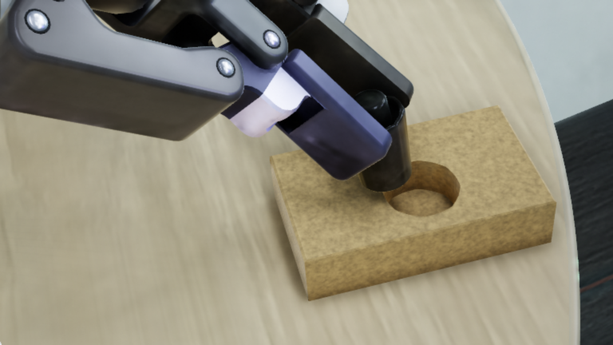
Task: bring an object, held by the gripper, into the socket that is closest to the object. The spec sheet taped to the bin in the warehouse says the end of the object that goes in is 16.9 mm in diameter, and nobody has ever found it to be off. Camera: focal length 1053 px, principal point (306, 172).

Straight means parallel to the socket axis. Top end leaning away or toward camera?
away

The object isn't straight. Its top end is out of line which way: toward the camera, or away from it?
away

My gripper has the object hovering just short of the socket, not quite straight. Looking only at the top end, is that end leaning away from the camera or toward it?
Away from the camera.

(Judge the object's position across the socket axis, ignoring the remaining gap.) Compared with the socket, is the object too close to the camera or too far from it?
Too far

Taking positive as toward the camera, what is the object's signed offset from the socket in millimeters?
-1 mm

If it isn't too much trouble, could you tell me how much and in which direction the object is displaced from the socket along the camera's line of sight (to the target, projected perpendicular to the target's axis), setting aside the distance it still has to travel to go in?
1 mm away from the camera

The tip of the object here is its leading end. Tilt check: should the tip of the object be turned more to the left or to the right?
left

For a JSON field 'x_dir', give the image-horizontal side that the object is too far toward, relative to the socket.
left

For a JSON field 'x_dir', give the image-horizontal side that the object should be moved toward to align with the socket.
right
